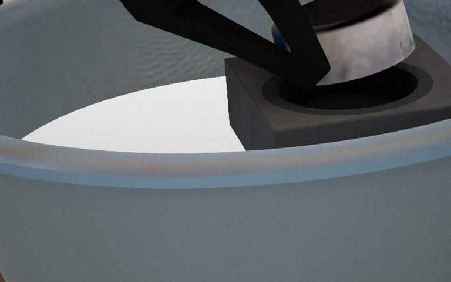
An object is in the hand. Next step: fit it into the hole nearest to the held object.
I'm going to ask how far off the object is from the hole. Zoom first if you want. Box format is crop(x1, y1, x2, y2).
crop(160, 0, 440, 280)
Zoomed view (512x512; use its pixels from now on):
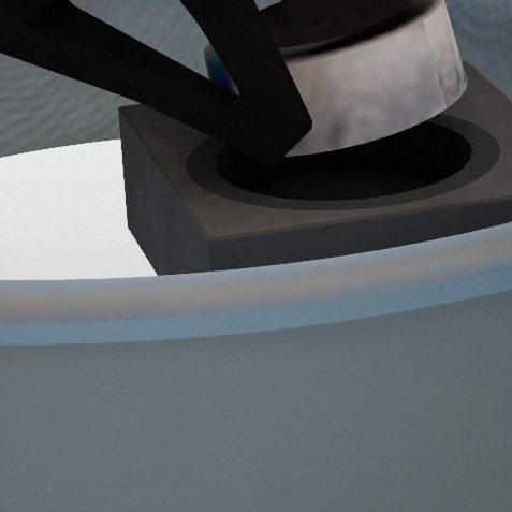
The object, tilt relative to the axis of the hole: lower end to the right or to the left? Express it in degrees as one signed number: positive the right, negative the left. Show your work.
Lower end at (342, 108)
20 mm back along its center line: (322, 23)
If it were straight, that would be at (338, 21)
The difference has a component of 16.2 px to the left
At about 4.61 px/mm, that's 16.2 / 4.61 = 3.5 mm
Its back end leans asin(3.5 / 20) = 10° that way, so its lower end points to the right
Answer: 10
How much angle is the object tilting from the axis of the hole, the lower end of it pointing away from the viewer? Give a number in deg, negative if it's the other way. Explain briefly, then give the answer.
If it were straight, the object would be seen about 72° from end-on
It's seen about 73° from end-on
Its back end leans 73 - 72 = 1° away from the viewer, so its lower end points toward the viewer
Answer: -1
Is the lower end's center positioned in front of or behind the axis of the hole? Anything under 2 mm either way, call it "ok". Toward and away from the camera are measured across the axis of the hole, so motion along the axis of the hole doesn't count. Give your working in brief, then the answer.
Lower end at (342, 108), hole at (341, 156)
Gap along the axis ≈ 8.0 mm
Pushed straight in, it lands at (344, 143)
Its miss has a component of 12.6 px away from the viewer
Scale that way ≈ 1.48 px/mm
Offset = 12.6 / 1.48 = 8.5 mm
Answer: behind
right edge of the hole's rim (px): (472, 149)
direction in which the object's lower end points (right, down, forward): [0.25, 0.91, 0.32]
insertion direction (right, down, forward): [0.08, 0.93, 0.36]
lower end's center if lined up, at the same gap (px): (340, 121)
